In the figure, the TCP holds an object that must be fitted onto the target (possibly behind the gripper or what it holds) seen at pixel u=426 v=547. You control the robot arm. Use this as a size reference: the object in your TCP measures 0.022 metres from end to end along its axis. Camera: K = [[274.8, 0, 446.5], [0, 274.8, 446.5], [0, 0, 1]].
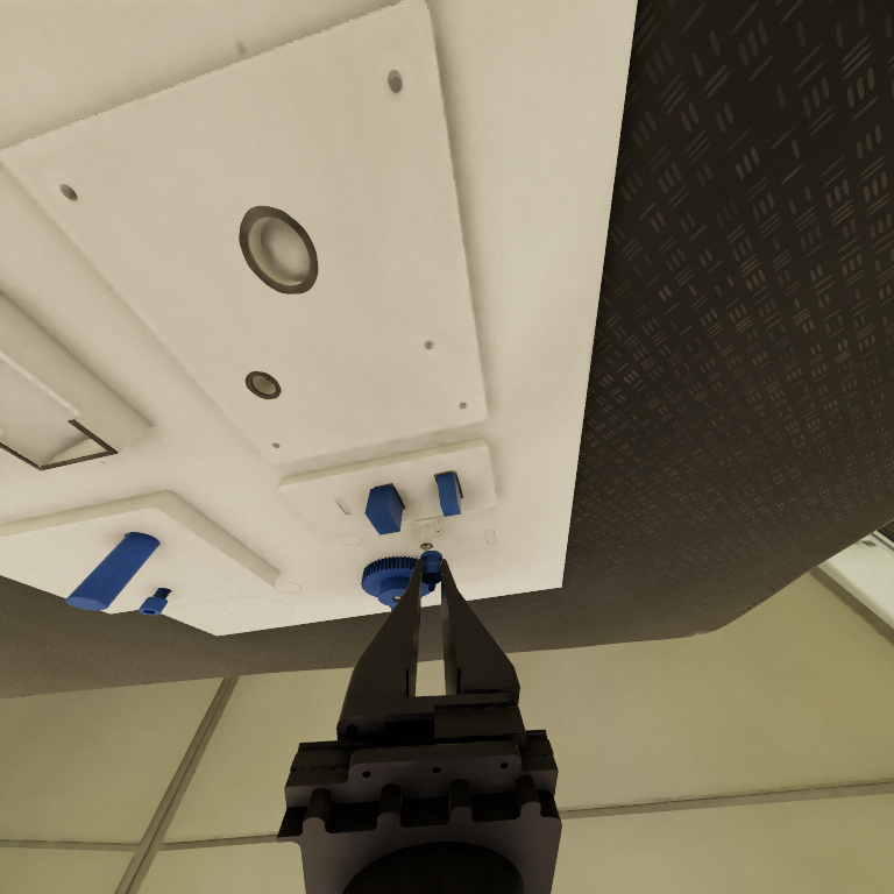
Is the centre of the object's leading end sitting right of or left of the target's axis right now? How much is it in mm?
3.2 mm right

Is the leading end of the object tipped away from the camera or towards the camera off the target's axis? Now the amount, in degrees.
7° away

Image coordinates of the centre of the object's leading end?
(431, 556)

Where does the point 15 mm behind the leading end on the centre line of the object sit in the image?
(431, 578)

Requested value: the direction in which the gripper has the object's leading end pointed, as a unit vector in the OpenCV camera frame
[-0.04, -0.54, 0.84]

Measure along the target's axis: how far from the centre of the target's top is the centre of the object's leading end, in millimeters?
5.4 mm

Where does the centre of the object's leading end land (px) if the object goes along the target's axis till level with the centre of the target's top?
(431, 549)

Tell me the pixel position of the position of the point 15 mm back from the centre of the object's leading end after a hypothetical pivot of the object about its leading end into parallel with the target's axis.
(431, 580)

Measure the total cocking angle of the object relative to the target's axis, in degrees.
7
